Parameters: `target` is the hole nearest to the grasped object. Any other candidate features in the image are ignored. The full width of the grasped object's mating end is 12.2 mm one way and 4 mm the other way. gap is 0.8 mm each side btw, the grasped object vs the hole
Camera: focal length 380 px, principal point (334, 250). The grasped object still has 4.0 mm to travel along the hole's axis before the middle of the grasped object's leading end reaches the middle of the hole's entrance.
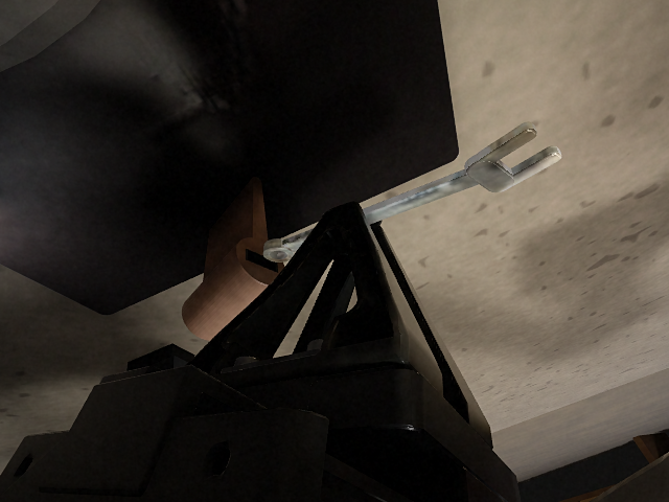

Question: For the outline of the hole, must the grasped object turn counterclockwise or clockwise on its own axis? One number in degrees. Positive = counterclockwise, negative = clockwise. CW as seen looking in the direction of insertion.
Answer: -4

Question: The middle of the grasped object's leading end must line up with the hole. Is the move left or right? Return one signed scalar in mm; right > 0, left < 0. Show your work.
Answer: Leading end at (267, 255), hole at (262, 260)
Gap along the axis ≈ 4.0 mm
Pushed straight in, it lands at (262, 260)
Its miss has a component of 0.1 px left
Scale that way ≈ 2.39 px/mm
Offset = 0.1 / 2.39 = 0.0 mm
Answer: 0.0

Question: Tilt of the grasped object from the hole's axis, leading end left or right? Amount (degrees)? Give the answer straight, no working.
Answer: left, 19 degrees

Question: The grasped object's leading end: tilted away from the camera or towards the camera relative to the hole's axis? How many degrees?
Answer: away, 5 degrees

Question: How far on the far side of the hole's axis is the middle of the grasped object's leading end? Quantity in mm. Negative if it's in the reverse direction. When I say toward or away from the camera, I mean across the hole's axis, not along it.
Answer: 0.0

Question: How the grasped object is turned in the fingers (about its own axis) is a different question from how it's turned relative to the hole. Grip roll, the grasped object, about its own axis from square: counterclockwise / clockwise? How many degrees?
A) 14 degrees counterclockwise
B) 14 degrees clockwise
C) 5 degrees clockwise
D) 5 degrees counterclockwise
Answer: A
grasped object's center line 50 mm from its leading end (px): (372, 215)
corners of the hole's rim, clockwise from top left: (247, 249), (275, 261), (275, 271), (247, 259)
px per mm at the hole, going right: 2.4
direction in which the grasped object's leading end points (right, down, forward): [-0.83, 0.29, 0.48]
